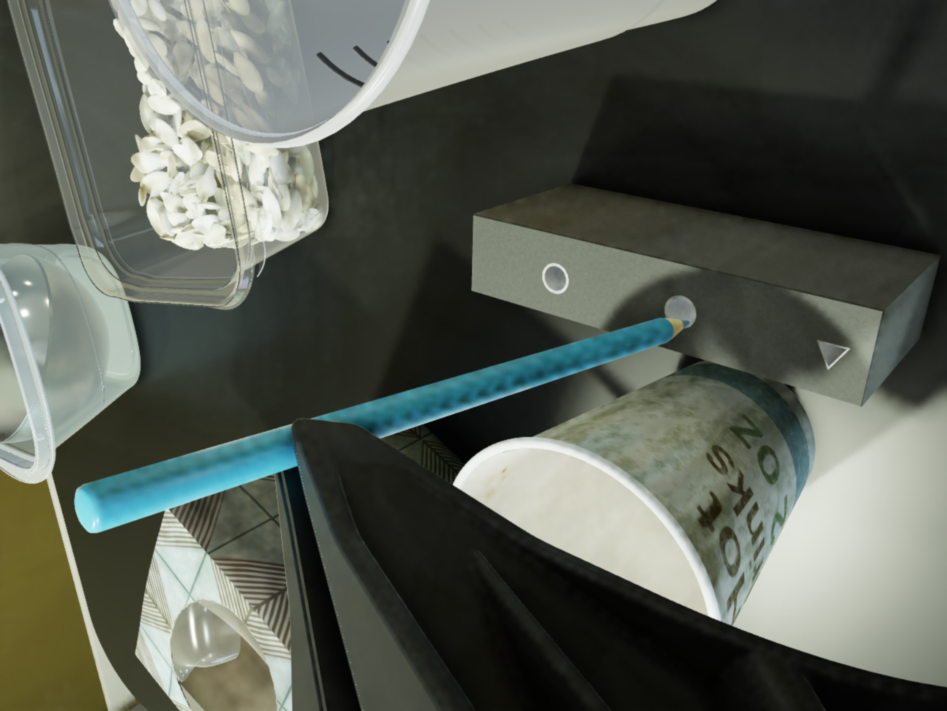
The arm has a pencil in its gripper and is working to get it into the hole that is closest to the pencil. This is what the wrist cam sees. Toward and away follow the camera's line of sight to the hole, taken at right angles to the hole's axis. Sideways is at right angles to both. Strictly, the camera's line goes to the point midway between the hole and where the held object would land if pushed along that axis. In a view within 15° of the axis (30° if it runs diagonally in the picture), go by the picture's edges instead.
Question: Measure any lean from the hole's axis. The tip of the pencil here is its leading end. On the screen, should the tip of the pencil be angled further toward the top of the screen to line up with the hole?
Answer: Yes
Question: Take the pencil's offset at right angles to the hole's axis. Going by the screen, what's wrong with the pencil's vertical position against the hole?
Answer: It's low
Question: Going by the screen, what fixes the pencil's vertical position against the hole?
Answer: Bring it higher
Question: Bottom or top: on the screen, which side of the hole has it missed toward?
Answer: bottom
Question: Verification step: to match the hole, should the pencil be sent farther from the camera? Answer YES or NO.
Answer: YES
